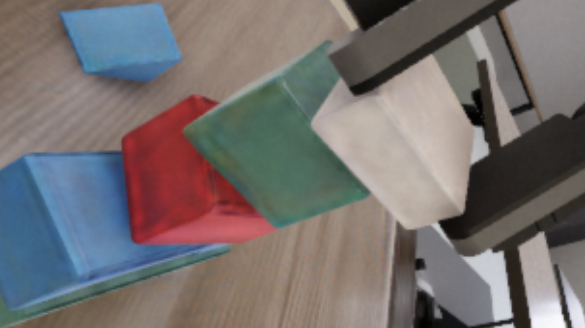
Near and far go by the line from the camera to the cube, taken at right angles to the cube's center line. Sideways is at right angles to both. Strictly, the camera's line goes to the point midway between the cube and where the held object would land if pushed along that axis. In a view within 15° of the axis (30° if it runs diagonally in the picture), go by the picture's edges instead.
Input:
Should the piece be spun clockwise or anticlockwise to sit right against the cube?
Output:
clockwise
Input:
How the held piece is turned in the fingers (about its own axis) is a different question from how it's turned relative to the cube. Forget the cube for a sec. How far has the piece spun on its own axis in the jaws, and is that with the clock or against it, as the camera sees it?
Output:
8 degrees against the clock
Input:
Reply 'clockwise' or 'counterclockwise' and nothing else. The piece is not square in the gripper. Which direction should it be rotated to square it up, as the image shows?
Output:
clockwise
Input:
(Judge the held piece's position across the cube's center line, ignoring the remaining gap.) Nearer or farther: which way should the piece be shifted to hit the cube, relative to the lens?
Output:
Farther
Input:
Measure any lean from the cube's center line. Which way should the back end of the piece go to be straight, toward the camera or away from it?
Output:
Away from the camera, by 6°.
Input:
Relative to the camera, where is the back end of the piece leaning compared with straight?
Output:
Toward the camera
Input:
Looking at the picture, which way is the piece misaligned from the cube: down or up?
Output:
Down
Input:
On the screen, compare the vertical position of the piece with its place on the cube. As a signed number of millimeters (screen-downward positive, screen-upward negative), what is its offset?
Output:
+7.9 mm
